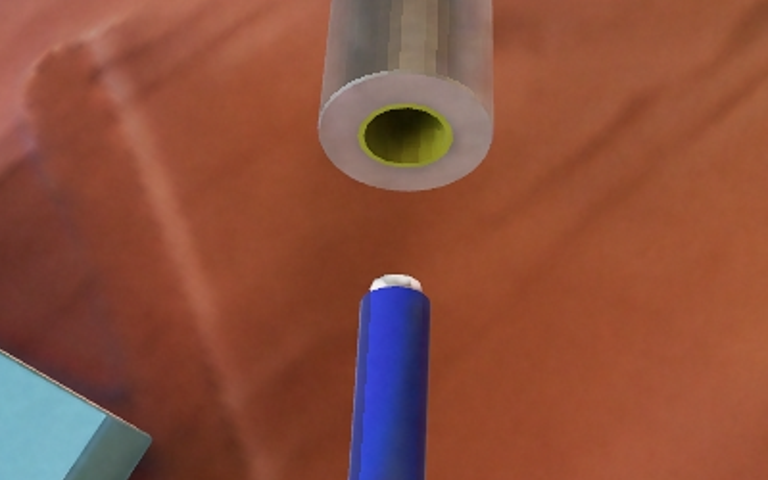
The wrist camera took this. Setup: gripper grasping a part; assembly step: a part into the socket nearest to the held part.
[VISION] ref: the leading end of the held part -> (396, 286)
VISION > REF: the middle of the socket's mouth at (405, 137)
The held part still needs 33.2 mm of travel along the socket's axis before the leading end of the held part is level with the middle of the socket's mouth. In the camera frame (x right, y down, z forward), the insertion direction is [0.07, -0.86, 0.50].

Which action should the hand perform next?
Tilt the part's tail end 3° towards the camera, pivoting on its leading end. Shift the part 7.7 mm away from the camera. Then slide it straight in.
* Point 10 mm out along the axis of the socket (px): (402, 186)
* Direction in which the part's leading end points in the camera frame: [0.08, -0.89, 0.45]
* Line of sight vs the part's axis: 61°
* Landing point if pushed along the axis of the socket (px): (405, 102)
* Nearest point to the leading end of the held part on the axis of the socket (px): (396, 316)
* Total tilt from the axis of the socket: 3°
